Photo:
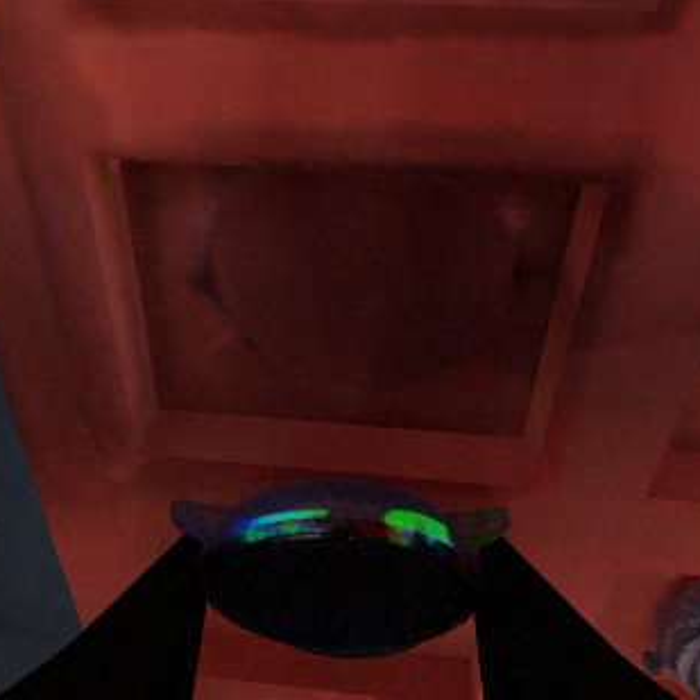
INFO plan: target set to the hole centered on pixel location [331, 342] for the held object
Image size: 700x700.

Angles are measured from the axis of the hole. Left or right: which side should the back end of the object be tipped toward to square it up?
Left
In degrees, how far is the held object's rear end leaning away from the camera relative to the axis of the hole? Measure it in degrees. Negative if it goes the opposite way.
9
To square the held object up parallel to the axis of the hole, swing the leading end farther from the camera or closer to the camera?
Farther
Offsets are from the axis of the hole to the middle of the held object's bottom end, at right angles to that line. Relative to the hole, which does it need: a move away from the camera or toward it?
toward
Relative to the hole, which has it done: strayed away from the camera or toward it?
away
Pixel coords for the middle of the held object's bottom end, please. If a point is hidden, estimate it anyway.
(341, 533)
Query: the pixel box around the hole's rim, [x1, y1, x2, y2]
[76, 153, 610, 490]
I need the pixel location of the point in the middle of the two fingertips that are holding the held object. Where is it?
(338, 566)
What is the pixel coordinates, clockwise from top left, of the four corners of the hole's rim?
(76, 153), (610, 183), (533, 490), (137, 453)
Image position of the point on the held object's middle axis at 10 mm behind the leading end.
(338, 595)
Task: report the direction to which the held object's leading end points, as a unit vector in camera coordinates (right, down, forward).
[0.05, -0.69, 0.73]
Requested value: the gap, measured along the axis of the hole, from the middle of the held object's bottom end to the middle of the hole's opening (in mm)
11 mm
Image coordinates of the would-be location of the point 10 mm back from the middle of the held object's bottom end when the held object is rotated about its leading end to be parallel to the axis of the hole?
(334, 589)
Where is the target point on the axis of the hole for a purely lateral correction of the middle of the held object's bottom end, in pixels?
(322, 390)
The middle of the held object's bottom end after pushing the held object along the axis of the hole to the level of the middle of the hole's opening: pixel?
(347, 481)
